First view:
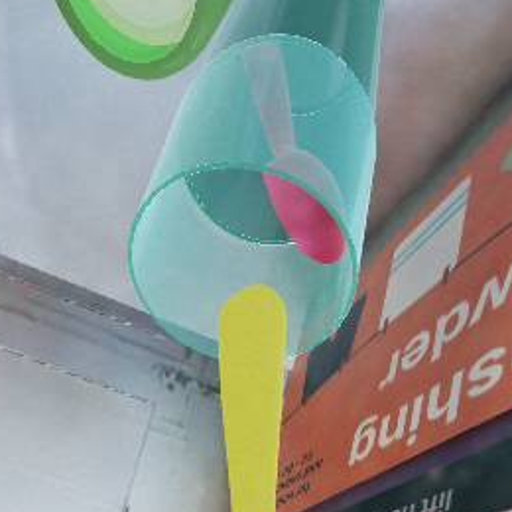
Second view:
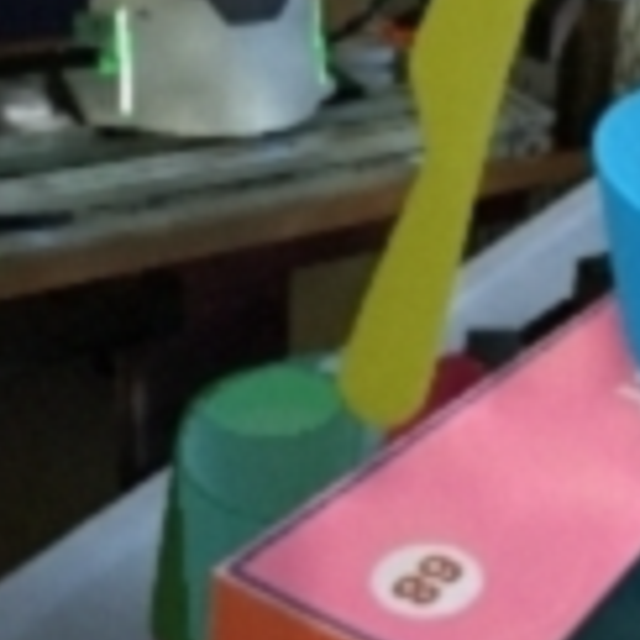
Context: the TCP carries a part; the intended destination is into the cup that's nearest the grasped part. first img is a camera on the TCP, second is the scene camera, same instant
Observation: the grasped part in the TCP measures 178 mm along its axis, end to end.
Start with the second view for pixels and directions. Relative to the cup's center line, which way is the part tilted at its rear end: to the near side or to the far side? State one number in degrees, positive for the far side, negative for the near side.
-8
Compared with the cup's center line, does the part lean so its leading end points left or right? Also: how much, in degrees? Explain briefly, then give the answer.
Leading end at (377, 425)
50 mm back along its center line: (416, 286)
If it were straight, that would be at (386, 271)
The difference has a component of 30.6 px right
At about 3.88 px/mm, that's 30.6 / 3.88 = 7.9 mm
Its rear end leans asin(7.9 / 50) = 9° that way, so its leading end points left
=> 9 degrees left
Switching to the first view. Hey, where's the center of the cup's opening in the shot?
(238, 282)
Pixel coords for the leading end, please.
(256, 285)
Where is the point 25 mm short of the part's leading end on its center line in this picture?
(255, 345)
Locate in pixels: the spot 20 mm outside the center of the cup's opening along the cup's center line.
(226, 325)
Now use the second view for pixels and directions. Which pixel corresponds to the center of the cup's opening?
(348, 431)
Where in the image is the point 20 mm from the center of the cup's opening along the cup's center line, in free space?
(351, 371)
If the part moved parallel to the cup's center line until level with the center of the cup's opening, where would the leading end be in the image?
(376, 431)
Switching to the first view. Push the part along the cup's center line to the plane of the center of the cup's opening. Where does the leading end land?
(257, 281)
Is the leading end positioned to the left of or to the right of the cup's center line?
Right
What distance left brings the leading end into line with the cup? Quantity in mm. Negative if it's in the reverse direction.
7.2
